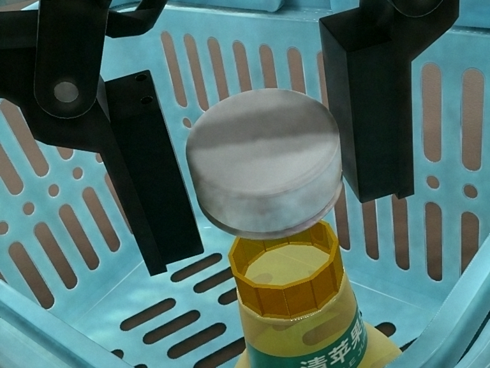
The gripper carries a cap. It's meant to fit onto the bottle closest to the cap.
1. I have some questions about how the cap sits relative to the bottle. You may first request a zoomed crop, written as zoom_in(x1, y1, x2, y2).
zoom_in(160, 78, 450, 368)
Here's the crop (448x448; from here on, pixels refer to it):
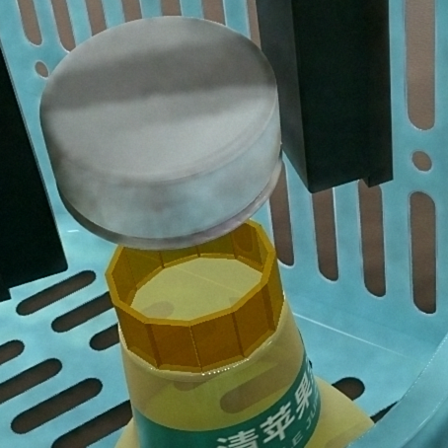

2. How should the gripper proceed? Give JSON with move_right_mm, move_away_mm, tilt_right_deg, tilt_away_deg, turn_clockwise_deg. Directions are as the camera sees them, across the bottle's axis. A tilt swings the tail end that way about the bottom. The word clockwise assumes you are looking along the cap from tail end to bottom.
{"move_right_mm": -0.7, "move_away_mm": 4.2, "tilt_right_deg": -3, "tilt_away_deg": 12, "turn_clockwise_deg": 0}
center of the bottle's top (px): (189, 263)
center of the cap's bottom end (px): (167, 160)
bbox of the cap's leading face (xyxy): [56, 82, 282, 252]
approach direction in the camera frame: [0.22, 0.79, 0.57]
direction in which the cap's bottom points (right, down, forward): [0.14, 0.67, 0.73]
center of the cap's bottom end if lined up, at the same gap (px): (160, 148)
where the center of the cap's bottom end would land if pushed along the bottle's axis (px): (196, 276)
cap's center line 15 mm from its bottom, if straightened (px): (149, 87)
